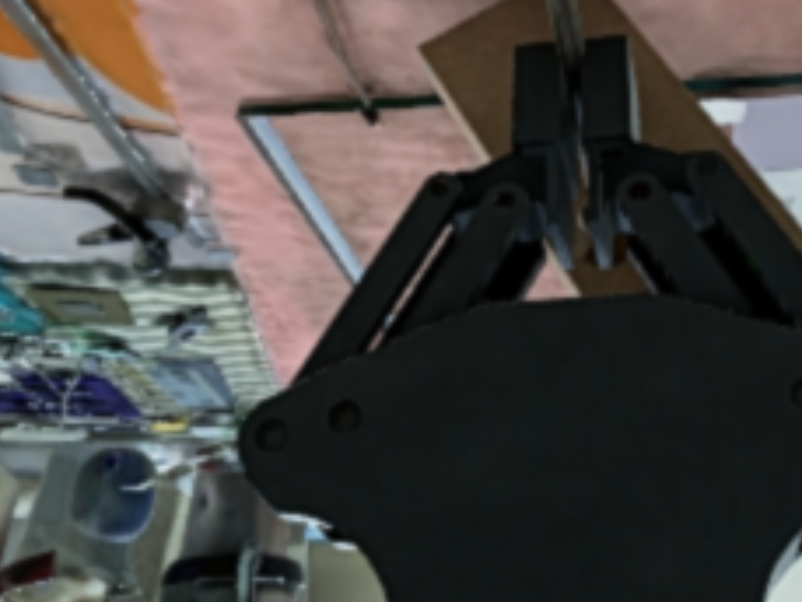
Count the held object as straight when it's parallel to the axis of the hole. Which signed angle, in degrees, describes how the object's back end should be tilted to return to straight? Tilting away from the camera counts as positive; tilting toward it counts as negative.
-9.3°
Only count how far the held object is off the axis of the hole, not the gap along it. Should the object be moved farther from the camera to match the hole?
Yes
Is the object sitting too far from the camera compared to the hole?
No
